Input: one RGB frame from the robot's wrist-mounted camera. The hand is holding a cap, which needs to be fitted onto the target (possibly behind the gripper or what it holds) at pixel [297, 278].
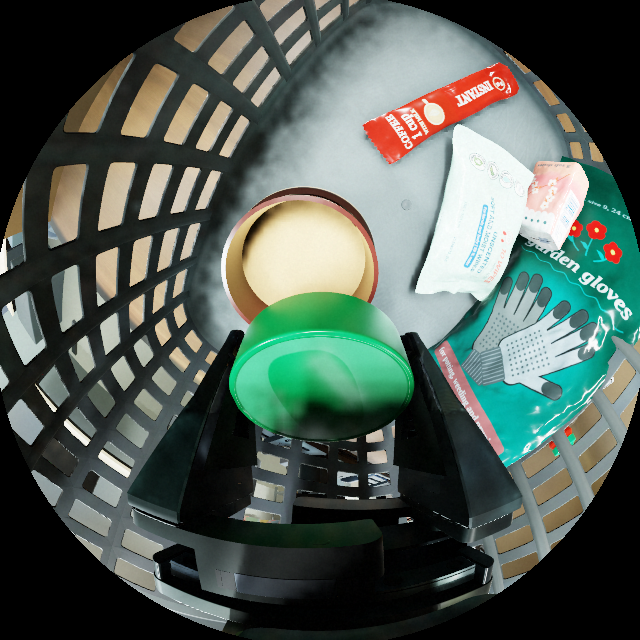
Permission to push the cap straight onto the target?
Not yet. Tilt the cap's tail end 3 degrees toward the viewer, pivoting on its leading end. Shift the cap 12.9 mm to the left and 33.6 mm toward the viewer. Then slide it straight on.
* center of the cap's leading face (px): (321, 364)
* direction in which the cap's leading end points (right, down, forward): [0.02, -0.57, 0.82]
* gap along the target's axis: 6.9 mm
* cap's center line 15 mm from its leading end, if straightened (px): (321, 391)
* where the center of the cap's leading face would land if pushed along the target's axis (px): (322, 353)
